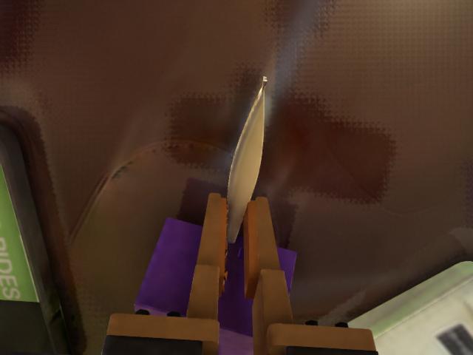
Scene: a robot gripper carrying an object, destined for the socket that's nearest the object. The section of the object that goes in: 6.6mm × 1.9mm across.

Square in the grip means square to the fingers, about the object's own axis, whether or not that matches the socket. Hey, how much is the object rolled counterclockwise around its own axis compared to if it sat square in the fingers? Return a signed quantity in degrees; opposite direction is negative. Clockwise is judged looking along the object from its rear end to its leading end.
-2

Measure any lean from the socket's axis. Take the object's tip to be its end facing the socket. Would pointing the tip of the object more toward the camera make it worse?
Yes

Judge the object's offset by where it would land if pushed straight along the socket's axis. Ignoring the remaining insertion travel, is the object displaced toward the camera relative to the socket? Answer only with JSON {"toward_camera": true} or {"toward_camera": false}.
{"toward_camera": false}

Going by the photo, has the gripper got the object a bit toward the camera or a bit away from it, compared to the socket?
A bit away from the camera, 1.5 mm.

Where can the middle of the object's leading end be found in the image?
[228, 241]

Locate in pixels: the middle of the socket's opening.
[250, 255]

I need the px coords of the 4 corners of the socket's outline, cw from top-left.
[240, 247], [263, 253], [261, 264], [237, 258]

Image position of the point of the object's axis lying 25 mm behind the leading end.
[240, 191]

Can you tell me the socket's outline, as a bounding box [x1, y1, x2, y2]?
[237, 247, 263, 264]

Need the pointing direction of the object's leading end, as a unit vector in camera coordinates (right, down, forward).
[-0.17, 0.80, 0.58]

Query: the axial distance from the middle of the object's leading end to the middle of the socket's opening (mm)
3.1

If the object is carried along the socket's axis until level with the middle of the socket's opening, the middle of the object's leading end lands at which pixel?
[227, 245]

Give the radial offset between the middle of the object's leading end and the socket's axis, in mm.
9.8
